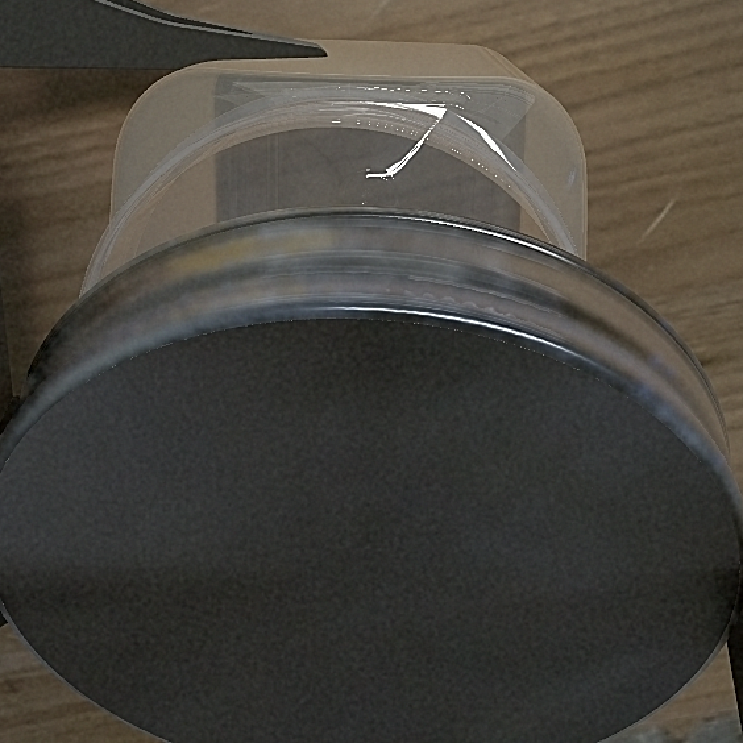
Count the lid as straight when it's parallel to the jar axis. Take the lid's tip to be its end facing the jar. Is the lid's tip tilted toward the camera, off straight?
Yes.
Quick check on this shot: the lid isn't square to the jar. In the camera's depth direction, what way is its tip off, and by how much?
Toward the camera, 20.0°
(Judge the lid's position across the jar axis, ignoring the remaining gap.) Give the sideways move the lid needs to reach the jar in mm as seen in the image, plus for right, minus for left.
-7 mm
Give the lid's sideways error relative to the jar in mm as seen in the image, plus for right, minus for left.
+7 mm
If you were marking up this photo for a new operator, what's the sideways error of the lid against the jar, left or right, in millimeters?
Right, 7 mm
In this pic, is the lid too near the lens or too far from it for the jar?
Too far
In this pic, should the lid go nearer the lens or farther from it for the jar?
Nearer
